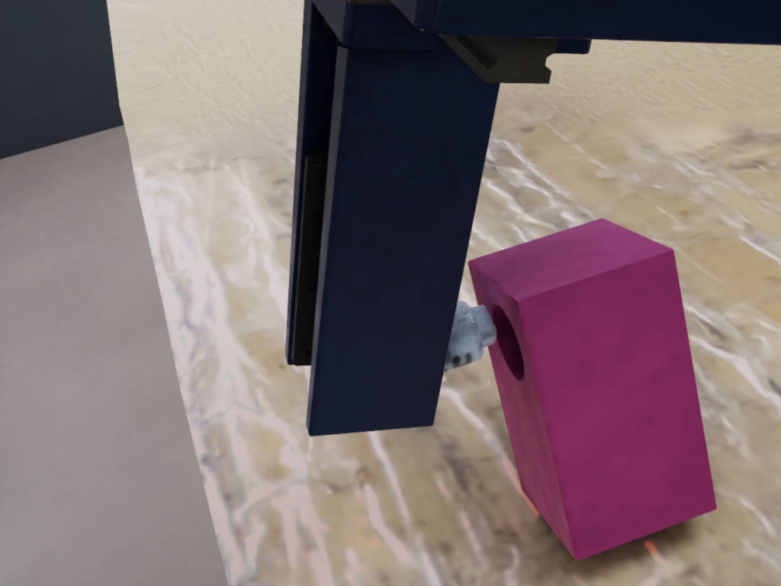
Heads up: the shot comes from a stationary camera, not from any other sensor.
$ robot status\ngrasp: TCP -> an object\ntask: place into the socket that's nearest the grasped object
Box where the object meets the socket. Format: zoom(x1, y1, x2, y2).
zoom(380, 200, 600, 420)
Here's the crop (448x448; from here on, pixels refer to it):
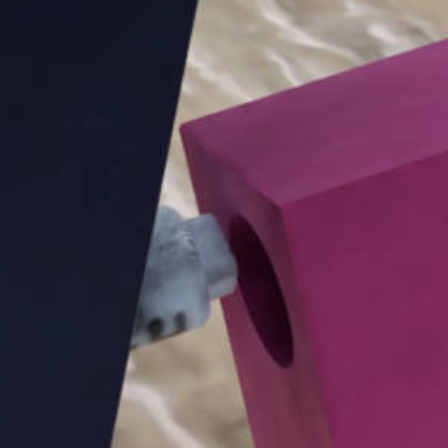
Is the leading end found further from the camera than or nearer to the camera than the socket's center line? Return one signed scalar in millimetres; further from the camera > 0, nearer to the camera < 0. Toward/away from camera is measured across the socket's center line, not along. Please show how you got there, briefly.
Leading end at (225, 251), socket at (260, 290)
Gap along the axis ≈ 1.5 mm
Pushed straight in, it lands at (238, 247)
Its miss has a component of 6.8 px further from the camera
Scale that way ≈ 2.2 px/mm
Offset = 6.8 / 2.2 = 3.1 mm
Answer: 3.1
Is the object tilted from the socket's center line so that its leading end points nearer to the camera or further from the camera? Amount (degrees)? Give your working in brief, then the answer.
Leading end at (225, 251)
10 mm back along its center line: (138, 279)
If it were straight, that would be at (138, 280)
The difference has a component of 0.2 px further from the camera
At about 1.69 px/mm, that's 0.2 / 1.69 = 0.1 mm
Its rear end leans asin(0.1 / 10) = 1° that way, so its leading end points nearer to the camera
Answer: 1° nearer
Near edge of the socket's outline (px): (279, 285)
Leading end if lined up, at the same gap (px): (247, 295)
